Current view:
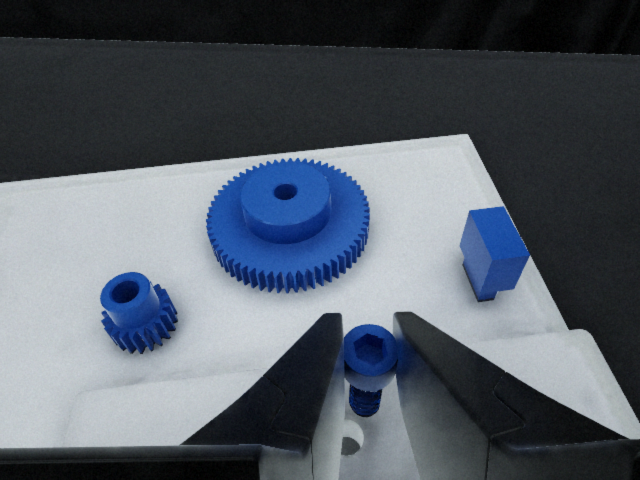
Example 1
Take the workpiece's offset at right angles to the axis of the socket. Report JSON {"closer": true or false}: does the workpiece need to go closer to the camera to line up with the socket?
{"closer": true}
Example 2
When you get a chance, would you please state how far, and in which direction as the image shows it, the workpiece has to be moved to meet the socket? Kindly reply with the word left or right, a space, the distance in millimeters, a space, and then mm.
left 4.3 mm
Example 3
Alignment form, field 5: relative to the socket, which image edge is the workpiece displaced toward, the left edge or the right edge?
Right edge
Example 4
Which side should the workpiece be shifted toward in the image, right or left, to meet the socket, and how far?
Left, 4.3 mm
